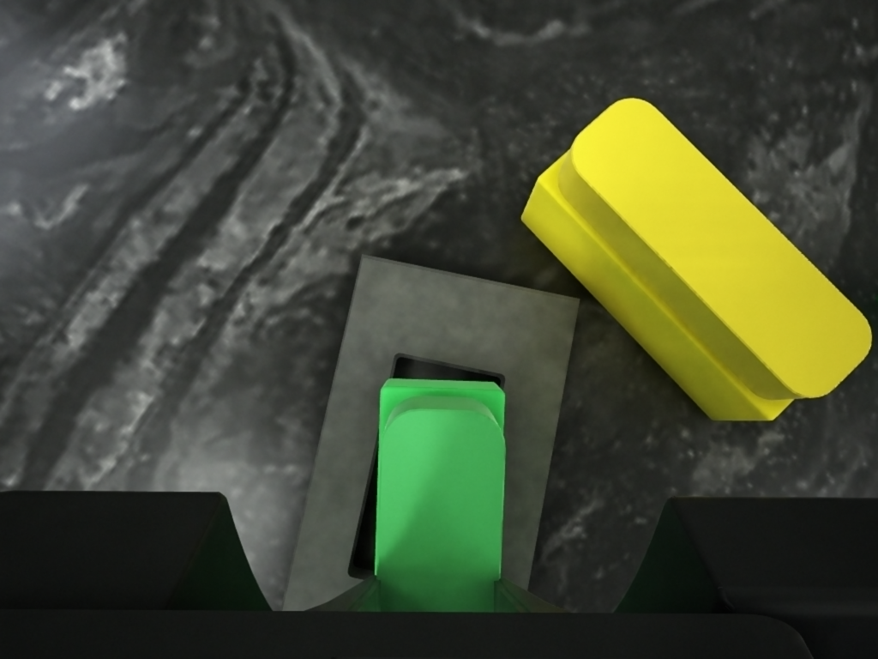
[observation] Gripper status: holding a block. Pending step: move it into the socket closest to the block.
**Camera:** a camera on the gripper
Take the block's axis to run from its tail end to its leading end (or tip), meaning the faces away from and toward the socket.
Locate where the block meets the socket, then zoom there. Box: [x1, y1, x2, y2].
[160, 209, 610, 659]
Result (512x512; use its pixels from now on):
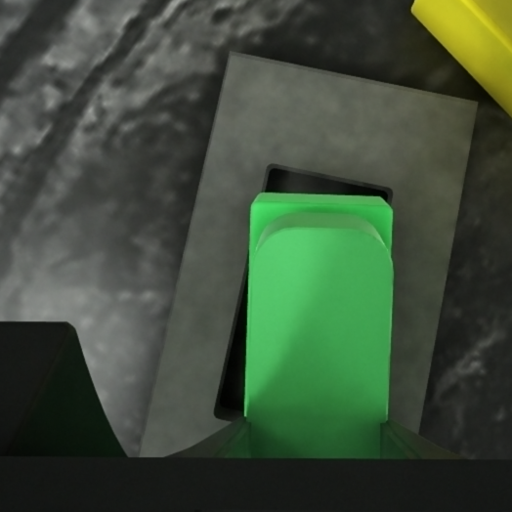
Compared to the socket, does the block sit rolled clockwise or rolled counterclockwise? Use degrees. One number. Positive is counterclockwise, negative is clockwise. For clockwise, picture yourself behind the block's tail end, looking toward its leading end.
10
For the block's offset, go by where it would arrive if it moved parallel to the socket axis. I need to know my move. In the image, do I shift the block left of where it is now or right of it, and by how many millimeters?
Left of it, 2.7 mm
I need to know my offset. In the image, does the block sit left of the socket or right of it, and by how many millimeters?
Right of it, 2.7 mm
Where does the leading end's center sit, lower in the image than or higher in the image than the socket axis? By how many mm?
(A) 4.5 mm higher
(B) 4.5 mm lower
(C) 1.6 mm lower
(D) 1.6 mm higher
B
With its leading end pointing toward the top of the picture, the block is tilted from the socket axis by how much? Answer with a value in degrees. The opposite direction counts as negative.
11
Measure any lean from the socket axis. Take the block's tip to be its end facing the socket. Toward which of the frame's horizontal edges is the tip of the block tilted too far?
Toward the top edge
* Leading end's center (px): [315, 321]
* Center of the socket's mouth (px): [305, 300]
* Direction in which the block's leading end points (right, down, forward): [-0.02, -0.05, 1.00]
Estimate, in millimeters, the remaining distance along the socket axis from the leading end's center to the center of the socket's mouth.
Can't tell exactly from nearly end-on: about 0 to 16 mm. A look from the side would help.
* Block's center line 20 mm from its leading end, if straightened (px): [316, 330]
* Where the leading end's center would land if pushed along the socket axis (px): [315, 318]
